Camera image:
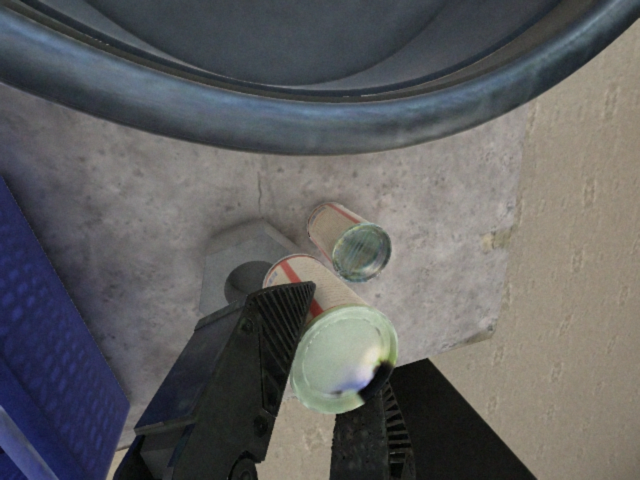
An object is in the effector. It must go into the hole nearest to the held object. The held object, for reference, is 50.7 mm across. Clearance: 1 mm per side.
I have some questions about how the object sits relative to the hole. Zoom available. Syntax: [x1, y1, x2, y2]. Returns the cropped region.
[140, 160, 450, 470]
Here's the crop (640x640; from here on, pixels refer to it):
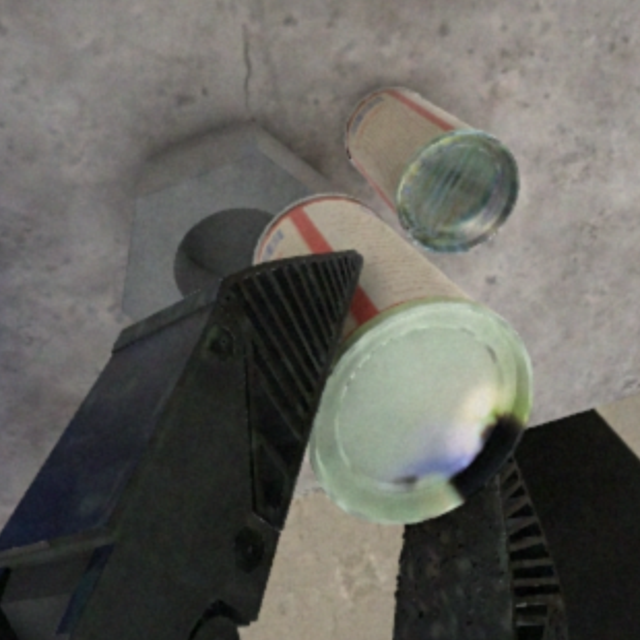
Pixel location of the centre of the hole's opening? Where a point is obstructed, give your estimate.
(239, 265)
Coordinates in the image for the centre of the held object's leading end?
(325, 263)
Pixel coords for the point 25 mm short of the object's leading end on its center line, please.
(345, 292)
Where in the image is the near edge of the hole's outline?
(223, 209)
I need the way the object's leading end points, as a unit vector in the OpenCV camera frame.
[-0.32, -0.20, 0.93]
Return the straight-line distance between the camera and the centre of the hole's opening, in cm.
24.8 cm
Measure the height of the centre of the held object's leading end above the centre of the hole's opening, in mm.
44.0
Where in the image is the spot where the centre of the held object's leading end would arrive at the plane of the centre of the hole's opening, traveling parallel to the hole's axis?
(304, 214)
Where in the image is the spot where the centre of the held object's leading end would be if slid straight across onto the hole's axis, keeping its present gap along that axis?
(247, 325)
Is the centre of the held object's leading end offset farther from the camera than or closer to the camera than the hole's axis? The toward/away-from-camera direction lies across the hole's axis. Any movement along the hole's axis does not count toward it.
Closer
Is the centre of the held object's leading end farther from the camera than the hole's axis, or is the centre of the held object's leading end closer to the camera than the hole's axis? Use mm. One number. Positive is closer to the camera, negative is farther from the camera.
15.3
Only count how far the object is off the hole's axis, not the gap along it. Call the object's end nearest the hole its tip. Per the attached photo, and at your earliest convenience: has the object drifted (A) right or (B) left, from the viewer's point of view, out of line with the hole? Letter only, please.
A
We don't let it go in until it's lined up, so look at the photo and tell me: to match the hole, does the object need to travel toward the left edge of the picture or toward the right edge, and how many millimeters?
Toward the left edge, 31.4 mm
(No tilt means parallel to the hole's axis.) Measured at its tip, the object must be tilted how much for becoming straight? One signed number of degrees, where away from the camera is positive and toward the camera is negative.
-5.8°
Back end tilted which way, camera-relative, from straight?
Toward the camera.
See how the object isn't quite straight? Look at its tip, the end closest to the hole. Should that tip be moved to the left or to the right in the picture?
Right
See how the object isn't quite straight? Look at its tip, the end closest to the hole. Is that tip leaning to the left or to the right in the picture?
Left
